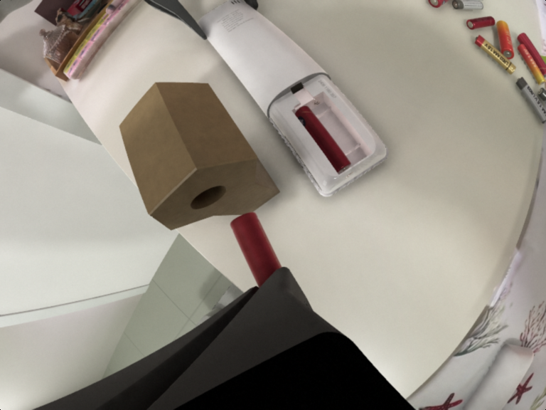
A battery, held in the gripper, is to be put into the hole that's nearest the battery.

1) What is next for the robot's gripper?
Swing the battery's rear end 6° right, pivoting on its leading end. Move the battery 0.007 m left and 0.002 m to the far side. Then push it straight in.
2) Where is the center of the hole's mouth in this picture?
(208, 197)
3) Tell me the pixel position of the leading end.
(242, 217)
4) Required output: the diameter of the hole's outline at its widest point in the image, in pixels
40
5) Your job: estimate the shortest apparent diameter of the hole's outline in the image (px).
15
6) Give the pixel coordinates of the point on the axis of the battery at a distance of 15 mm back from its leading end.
(260, 255)
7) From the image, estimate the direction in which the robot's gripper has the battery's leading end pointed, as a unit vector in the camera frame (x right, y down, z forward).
[-0.43, -0.87, 0.22]
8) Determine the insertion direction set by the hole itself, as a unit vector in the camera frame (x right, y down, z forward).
[-0.52, -0.83, 0.21]
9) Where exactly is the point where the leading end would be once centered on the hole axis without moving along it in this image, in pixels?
(225, 228)
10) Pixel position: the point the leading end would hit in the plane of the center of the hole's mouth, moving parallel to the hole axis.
(224, 186)
